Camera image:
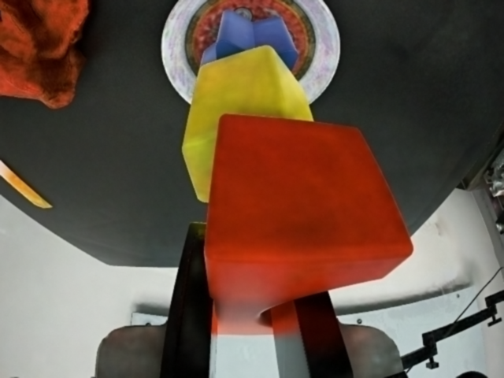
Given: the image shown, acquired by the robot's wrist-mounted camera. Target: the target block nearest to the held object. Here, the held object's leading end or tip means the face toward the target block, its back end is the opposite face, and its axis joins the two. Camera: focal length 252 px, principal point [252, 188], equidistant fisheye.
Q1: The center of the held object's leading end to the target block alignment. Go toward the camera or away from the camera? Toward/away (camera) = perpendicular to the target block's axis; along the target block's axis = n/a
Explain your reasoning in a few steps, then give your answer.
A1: Leading end at [270, 209], target block at [254, 177]
Gap along the axis ≈ 7.0 mm
Pushed straight on, it lands at [268, 188]
Its miss has a component of 12.3 px away from the camera
Scale that way ≈ 2.0 px/mm
Offset = 12.3 / 2.0 = 6.2 mm
=> Toward

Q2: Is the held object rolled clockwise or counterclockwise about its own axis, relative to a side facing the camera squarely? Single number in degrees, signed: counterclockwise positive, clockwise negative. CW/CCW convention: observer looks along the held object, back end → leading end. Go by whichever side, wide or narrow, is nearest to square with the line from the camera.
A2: -13

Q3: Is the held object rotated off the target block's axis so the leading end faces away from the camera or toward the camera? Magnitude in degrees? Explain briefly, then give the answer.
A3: Leading end at [270, 209]
20 mm back along its center line: [275, 277]
If it were straight, that would be at [274, 280]
The difference has a component of 2.5 px toward the camera
At about 0.9 px/mm, that's 2.5 / 0.9 = 2.8 mm
Its back end leans asin(2.8 / 20) = 8° that way, so its leading end points away from the camera
=> Away, 8°

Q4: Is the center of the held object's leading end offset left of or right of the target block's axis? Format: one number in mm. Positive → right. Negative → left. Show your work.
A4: Leading end at [270, 209], target block at [254, 177]
Gap along the axis ≈ 7.0 mm
Pushed straight on, it lands at [268, 188]
Its miss has a component of 13.8 px right
Scale that way ≈ 3.53 px/mm
Offset = 13.8 / 3.53 = 3.9 mm
=> 3.9
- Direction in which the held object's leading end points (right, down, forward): [-0.02, -0.75, 0.66]
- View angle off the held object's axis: 54°
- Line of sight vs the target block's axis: 54°
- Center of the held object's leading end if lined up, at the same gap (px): [255, 199]
